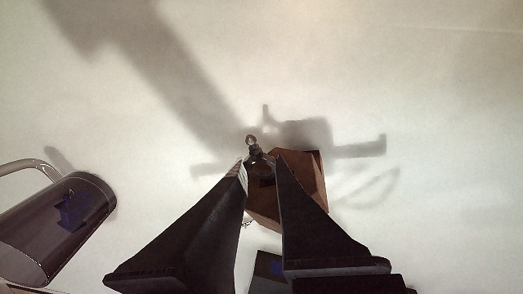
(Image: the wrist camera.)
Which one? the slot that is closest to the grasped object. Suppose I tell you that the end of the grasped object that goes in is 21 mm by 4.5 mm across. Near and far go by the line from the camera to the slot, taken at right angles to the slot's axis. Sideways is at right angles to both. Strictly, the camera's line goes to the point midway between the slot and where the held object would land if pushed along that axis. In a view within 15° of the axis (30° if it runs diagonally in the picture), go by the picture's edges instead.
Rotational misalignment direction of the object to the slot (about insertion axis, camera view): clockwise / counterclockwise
clockwise

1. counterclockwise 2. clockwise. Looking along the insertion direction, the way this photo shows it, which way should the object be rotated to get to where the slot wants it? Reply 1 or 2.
1

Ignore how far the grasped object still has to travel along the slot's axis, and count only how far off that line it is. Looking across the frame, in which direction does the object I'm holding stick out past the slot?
To the left.

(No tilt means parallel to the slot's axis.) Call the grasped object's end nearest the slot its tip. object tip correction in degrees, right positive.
9

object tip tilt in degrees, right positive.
-9

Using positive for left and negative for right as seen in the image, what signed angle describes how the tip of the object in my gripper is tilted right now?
9°

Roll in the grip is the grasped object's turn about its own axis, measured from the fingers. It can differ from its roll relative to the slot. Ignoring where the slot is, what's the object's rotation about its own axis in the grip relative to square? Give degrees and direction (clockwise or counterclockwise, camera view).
13° clockwise

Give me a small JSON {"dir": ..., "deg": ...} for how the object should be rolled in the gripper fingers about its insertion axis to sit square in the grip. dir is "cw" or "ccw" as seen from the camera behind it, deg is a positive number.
{"dir": "ccw", "deg": 13}

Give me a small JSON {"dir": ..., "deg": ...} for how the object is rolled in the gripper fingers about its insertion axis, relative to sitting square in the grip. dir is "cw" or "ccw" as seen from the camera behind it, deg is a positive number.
{"dir": "cw", "deg": 13}
